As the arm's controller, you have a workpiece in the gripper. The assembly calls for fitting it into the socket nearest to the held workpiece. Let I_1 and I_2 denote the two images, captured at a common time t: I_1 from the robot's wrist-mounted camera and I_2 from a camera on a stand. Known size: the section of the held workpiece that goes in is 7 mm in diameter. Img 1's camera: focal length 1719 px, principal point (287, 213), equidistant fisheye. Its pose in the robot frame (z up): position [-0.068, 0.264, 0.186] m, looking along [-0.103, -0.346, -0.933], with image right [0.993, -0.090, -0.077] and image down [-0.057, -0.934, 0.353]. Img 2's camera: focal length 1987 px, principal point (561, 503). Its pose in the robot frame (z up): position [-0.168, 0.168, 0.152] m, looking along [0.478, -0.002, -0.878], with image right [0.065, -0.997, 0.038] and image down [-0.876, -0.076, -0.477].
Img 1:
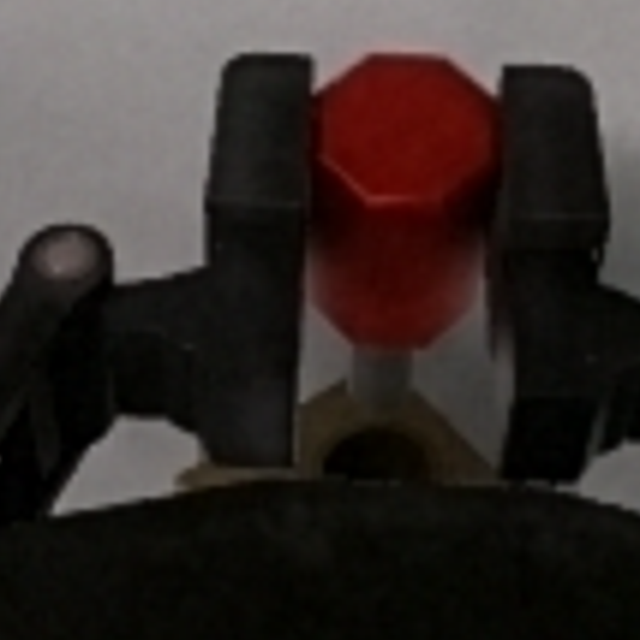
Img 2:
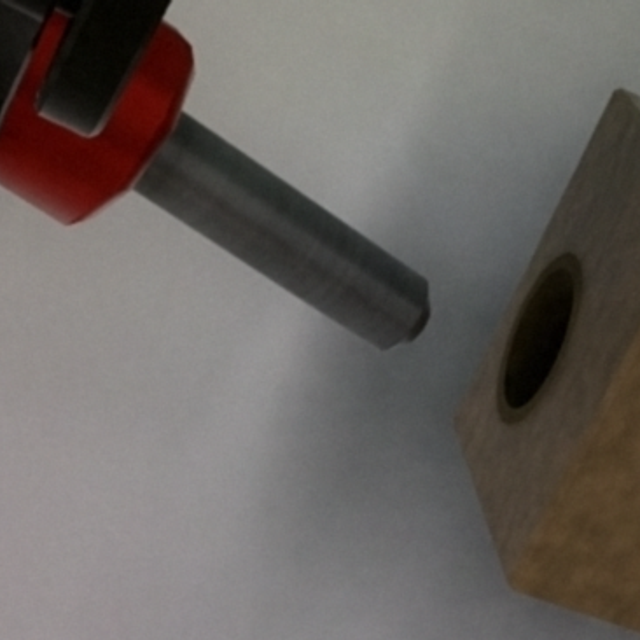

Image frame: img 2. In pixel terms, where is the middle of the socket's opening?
(538, 338)

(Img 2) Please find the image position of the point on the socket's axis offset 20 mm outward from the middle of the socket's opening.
(308, 249)

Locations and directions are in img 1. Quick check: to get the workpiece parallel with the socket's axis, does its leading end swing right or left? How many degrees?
Right, 3.7 degrees

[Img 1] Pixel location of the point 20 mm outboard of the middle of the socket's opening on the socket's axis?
(370, 359)

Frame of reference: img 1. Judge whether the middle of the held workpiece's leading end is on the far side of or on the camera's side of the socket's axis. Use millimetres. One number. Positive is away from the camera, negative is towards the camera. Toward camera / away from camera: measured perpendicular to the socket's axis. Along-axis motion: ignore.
4.7

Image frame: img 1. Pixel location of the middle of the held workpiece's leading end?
(378, 389)

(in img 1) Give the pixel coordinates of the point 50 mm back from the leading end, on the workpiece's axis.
(404, 154)

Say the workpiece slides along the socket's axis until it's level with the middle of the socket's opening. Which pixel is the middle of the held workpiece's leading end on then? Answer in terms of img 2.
(512, 360)

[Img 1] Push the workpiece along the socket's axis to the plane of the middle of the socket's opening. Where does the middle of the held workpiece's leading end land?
(380, 436)

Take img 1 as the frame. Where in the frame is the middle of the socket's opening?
(376, 470)

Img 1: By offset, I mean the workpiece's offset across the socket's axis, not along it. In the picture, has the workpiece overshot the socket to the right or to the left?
It has overshot to the right.

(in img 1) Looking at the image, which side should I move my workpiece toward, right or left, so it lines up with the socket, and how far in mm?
Left, 0.7 mm

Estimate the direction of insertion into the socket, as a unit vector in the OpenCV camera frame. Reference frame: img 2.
[0.88, 0.31, 0.36]

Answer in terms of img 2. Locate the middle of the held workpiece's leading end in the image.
(415, 323)

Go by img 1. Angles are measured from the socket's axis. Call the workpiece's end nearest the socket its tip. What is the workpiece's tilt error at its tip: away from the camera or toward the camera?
The tip is off by 14.9° away from the camera.

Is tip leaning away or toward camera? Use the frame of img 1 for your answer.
away

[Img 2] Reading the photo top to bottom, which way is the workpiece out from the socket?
Toward the bottom

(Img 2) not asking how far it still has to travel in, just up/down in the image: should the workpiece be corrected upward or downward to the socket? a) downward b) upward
b

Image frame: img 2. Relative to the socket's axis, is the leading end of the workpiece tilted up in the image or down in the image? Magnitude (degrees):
Down, 12.1 degrees

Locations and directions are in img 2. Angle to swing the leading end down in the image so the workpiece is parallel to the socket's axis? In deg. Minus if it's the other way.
-12.1
